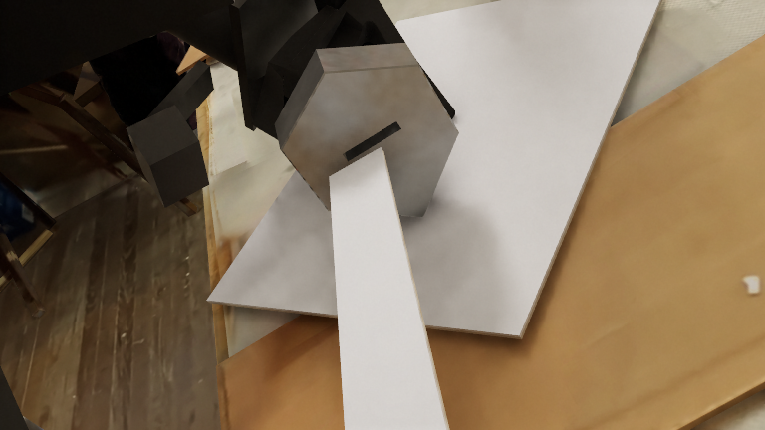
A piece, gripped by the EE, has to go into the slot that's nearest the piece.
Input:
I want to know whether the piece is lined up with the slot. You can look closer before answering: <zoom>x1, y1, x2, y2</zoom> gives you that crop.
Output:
<zoom>250, 90, 480, 320</zoom>
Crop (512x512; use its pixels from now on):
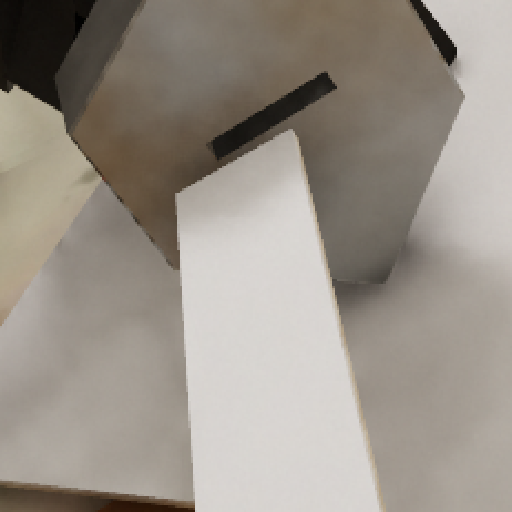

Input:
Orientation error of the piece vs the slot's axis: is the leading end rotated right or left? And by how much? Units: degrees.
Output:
4° right

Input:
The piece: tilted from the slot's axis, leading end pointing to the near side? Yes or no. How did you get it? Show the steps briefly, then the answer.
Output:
Leading end at x=236, y=166
50 mm back along its center line: x=255, y=292
If it were straight, that would be at x=297, y=332
The difference has a component of 48.5 px to the near side
At about 5.23 px/mm, that's 48.5 / 5.23 = 9.3 mm
Its back end leans asin(9.3 / 50) = 11° that way, so its leading end points to the far side
Final answer: no

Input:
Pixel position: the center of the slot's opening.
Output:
x=271, y=116

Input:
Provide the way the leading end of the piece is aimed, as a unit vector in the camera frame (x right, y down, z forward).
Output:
[-0.09, -0.44, 0.90]

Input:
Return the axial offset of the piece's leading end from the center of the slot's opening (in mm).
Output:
13.1

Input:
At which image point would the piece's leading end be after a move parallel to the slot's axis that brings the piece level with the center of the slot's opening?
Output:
x=223, y=129

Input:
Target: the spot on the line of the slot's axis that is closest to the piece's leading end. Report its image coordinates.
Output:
x=286, y=152
